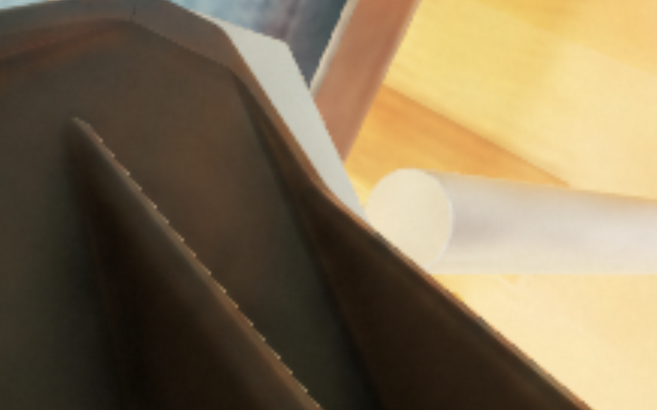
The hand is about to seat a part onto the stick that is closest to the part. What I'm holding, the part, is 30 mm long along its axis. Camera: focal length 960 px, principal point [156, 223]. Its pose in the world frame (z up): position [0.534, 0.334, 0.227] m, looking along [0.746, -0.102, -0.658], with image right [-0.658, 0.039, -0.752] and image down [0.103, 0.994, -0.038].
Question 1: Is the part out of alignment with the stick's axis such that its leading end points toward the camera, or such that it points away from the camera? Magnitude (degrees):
away, 1 degree
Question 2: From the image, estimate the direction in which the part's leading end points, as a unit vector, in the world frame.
[0.03, 0.05, -1.00]
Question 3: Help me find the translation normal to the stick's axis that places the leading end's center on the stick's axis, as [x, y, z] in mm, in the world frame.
[2.9, -0.8, 0.0]
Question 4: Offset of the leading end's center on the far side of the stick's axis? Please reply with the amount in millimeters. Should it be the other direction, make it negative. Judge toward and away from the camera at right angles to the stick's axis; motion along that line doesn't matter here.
-3.0
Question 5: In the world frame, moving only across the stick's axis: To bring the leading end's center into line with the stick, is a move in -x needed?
no
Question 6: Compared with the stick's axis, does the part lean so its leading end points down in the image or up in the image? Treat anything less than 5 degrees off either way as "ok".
ok
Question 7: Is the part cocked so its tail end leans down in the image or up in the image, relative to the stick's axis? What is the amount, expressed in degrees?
up, 3 degrees
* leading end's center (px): [243, 212]
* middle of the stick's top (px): [405, 220]
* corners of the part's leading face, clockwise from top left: [133, 180], [287, 39], [387, 255], [201, 378]
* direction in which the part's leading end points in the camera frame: [0.73, 0.10, 0.67]
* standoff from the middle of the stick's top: 35.8 mm
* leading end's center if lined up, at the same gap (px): [225, 208]
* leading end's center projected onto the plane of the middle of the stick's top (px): [423, 224]
